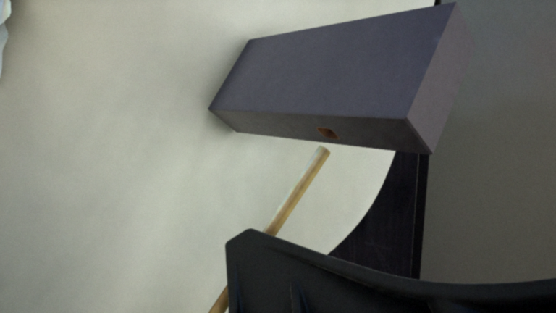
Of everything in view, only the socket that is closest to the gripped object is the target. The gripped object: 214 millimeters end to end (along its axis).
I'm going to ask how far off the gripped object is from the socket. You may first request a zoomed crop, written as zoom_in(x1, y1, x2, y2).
zoom_in(270, 80, 380, 190)
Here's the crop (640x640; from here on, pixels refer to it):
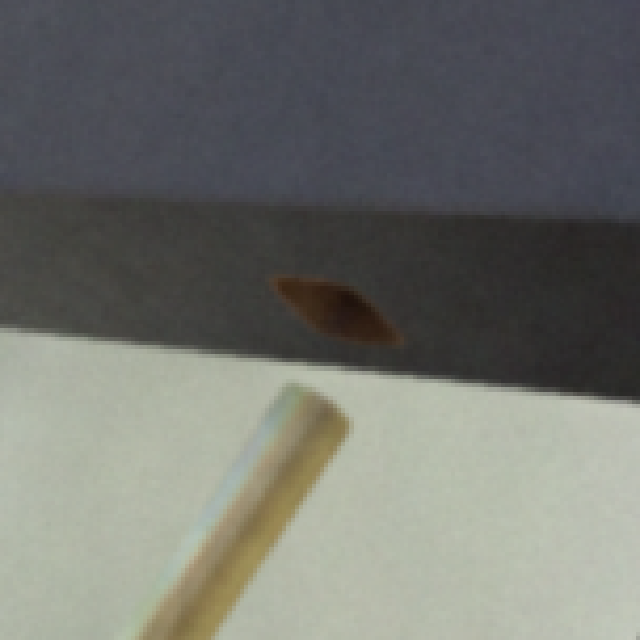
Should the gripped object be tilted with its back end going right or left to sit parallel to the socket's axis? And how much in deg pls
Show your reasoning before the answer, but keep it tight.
Leading end at (320, 403)
10 mm back along its center line: (237, 528)
If it were straight, that would be at (256, 535)
The difference has a component of 20.1 px left
At about 15.5 px/mm, that's 20.1 / 15.5 = 1.3 mm
Its back end leans asin(1.3 / 10) = 7° that way, so its leading end points right
Answer: right, 7°
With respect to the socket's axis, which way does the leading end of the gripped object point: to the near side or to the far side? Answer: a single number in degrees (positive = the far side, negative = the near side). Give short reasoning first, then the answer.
If it were straight, the gripped object would be seen about 71° from end-on
It's seen about 76° from end-on
Its back end leans 76 - 71 = 5° to the far side, so its leading end points to the near side
Answer: -5
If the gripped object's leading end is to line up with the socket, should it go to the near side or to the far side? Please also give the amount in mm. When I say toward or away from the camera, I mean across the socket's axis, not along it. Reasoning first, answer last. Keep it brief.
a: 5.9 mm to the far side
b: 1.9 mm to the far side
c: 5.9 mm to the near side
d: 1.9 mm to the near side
Leading end at (320, 403), socket at (336, 311)
Gap along the axis ≈ 5.6 mm
Pushed straight in, it lands at (355, 332)
Its miss has a component of 10.5 px to the far side
Scale that way ≈ 5.53 px/mm
Offset = 10.5 / 5.53 = 1.9 mm
Answer: d
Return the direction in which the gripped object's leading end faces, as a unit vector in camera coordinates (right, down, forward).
[0.56, -0.81, 0.16]
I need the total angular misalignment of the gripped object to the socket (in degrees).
9°
